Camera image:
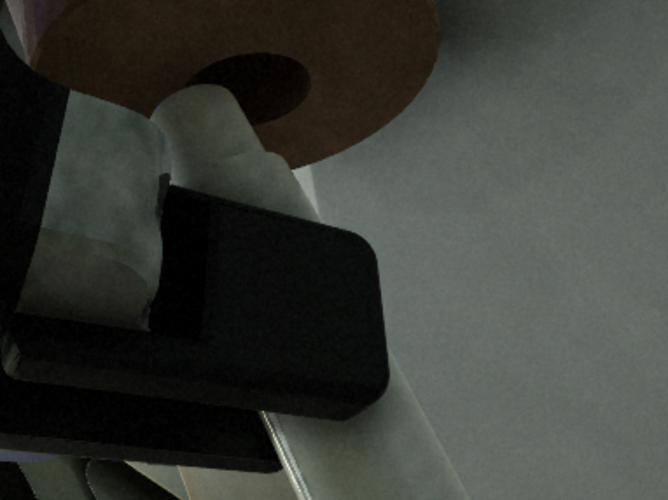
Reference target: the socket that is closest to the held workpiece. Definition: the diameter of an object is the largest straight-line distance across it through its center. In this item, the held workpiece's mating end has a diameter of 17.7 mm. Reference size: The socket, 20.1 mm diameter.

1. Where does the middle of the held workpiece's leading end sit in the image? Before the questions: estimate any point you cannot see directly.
(190, 111)
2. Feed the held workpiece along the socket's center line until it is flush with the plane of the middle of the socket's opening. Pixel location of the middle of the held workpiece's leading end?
(186, 87)
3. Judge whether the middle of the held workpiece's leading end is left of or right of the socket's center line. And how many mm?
Left, 8.8 mm
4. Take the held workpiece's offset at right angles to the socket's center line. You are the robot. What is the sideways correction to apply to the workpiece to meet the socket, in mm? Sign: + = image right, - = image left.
+8.8 mm
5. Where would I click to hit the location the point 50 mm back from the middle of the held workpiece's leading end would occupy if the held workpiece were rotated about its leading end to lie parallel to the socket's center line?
(255, 464)
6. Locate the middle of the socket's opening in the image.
(247, 93)
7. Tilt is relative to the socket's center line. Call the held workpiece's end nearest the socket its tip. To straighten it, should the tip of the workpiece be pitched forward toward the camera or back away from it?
The tip should be pitched forward toward the camera.
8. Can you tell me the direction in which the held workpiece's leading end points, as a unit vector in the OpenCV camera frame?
[-0.46, -0.83, 0.31]
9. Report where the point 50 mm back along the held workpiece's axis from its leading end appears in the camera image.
(348, 428)
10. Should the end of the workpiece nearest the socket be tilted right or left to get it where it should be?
right
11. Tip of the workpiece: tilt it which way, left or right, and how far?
14° to the right
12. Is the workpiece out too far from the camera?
No
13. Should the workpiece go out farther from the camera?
Yes
